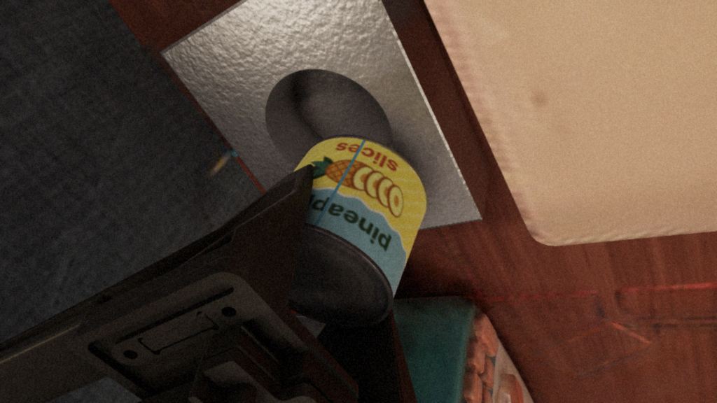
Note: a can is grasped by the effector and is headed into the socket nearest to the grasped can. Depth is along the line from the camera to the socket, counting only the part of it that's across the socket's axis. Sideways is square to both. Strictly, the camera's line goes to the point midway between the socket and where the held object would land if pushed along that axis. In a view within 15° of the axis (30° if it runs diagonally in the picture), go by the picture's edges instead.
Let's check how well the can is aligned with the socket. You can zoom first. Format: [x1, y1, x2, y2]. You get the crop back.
[280, 0, 640, 360]
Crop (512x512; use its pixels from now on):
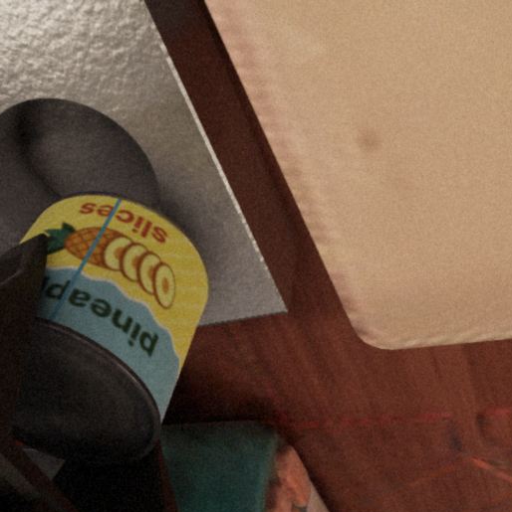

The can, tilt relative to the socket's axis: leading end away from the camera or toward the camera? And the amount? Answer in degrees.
Toward, 3.2 degrees

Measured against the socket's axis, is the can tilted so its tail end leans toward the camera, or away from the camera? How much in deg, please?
Away, 3.2 degrees

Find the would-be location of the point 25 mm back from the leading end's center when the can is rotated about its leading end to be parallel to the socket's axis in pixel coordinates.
(93, 320)

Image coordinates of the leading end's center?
(117, 269)

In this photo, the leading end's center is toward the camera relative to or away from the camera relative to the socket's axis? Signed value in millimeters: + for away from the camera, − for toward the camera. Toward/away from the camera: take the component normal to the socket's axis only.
8

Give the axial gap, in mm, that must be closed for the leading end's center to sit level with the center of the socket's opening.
14 mm

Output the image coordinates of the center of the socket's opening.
(66, 189)
